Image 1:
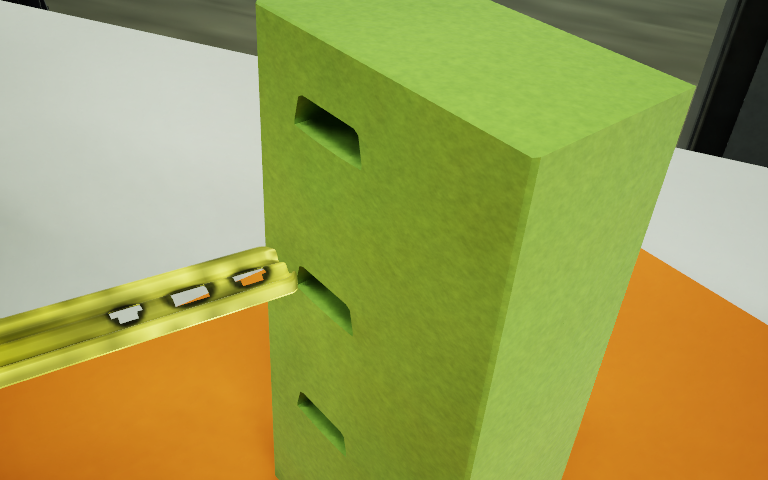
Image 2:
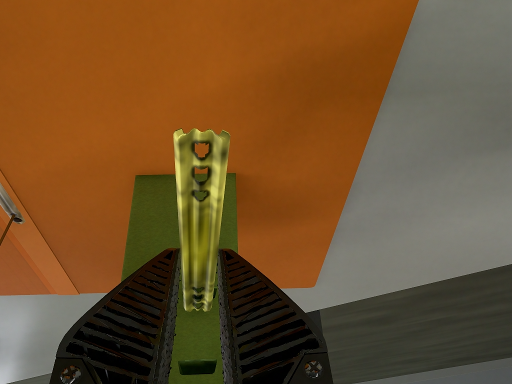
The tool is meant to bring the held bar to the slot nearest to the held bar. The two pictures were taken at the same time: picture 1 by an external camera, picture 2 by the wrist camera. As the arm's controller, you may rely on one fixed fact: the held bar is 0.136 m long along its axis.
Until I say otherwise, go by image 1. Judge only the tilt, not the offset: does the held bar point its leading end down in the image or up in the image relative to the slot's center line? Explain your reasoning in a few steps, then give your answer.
Leading end at [284, 264]
30 mm back along its center line: [116, 315]
If it were straight, that would be at [124, 336]
The difference has a component of 23.0 px up in the image
At about 6.41 px/mm, that's 23.0 / 6.41 = 3.6 mm
Its rear end leans asin(3.6 / 30) = 7° that way, so its leading end points down in the image
Final answer: Down
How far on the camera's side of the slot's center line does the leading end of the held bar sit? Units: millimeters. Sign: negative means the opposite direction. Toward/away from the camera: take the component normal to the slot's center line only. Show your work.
Image 1: leading end at [284, 264], slot at [323, 298]
Image 2: leading end at [197, 309], slot at [199, 293]
Let g be the gap along the axis, d the offset away from image 1's camera, and s the offset downward in image 1
s ≈ -8.8 mm
In image 1 it looks 3.5 mm out along the axis: 0.89 g + 0.46 d + 0.02 s = 3.5
In image 2 it looks -2.2 mm across the axis (right is positive): 0.82 d - 0.58 s = -2.2
Solving: g = 8.7 mm, d = -8.9 mm
Final answer: +8.9
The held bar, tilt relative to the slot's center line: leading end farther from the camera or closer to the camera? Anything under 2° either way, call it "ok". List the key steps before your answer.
If it were straight, the held bar would be seen about 64° from end-on
It's seen about 65° from end-on
Its rear end leans 65 - 64 = 1° farther from the camera, so its leading end points closer to the camera
Final answer: ok
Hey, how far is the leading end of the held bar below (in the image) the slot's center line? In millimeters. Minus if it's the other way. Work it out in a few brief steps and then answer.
Leading end at [284, 264], slot at [323, 298]
Gap along the axis ≈ 8.7 mm
Pushed straight in, it lands at [323, 246]
Its miss has a component of 46.4 px up in the image
Scale that way ≈ 5.29 px/mm
Offset = 46.4 / 5.29 = 8.8 mm
Final answer: -8.8
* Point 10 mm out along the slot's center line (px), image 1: [280, 319]
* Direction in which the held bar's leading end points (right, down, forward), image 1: [0.80, -0.25, 0.54]
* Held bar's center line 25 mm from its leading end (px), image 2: [198, 292]
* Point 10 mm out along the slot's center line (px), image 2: [197, 284]
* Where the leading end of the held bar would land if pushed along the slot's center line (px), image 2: [199, 316]
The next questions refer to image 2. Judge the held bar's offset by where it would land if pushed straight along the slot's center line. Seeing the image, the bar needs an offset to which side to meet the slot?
The right
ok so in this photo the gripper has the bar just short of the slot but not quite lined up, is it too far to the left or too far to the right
too far to the left
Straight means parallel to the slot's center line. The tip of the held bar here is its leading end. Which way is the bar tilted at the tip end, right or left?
Left
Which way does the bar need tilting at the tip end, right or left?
Right
